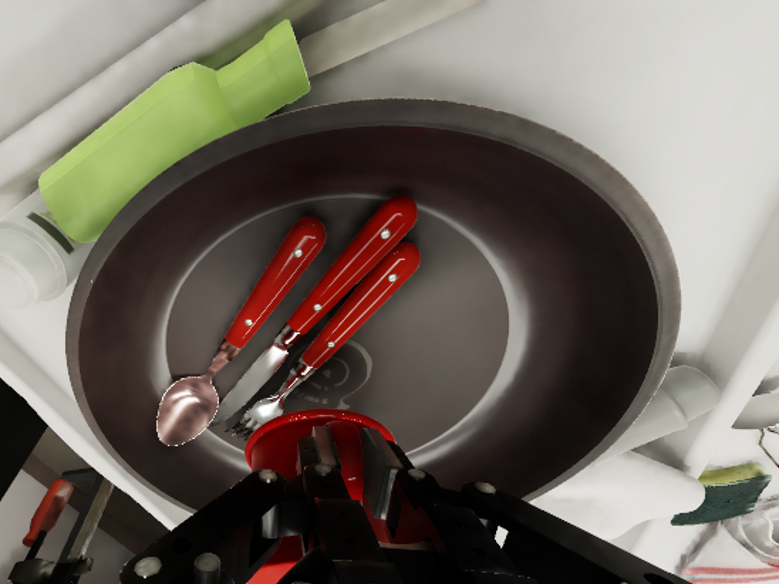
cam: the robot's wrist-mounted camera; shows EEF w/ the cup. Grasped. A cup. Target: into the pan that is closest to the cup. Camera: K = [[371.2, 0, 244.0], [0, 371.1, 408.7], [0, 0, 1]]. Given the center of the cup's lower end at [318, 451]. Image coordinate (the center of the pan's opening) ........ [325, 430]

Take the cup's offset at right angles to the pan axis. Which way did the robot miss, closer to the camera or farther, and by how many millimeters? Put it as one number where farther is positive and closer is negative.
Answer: +13 mm
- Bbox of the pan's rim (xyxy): [79, 128, 654, 540]
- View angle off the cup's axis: 58°
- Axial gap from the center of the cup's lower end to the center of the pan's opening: 5 mm
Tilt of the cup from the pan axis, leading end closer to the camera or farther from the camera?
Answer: Closer
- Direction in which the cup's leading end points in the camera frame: [0.08, -0.78, 0.61]
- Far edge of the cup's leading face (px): [320, 484]
